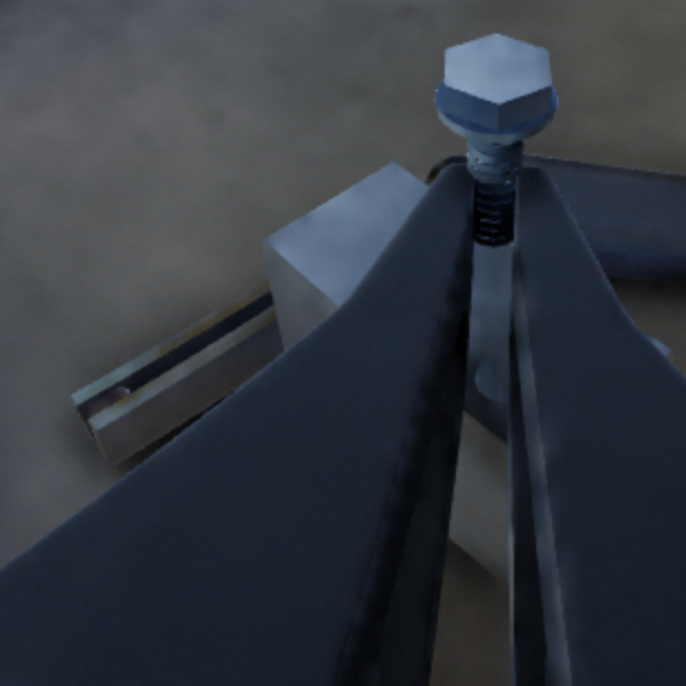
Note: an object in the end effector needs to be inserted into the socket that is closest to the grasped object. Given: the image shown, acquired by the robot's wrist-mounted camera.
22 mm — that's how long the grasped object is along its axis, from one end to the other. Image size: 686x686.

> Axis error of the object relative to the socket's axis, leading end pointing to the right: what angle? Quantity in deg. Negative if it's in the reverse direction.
-1

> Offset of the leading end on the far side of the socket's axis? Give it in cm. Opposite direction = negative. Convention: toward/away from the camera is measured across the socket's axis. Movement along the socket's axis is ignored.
0.81

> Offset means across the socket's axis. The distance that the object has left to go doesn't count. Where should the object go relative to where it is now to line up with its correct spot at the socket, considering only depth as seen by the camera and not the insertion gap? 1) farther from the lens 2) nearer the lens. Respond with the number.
2

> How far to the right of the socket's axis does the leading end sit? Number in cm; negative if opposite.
-0.16

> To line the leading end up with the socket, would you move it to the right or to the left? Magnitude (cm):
right, 0.16 cm
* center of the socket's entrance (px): (505, 378)
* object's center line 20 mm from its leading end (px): (497, 80)
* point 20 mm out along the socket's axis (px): (507, 262)
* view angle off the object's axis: 45°
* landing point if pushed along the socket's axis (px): (492, 324)
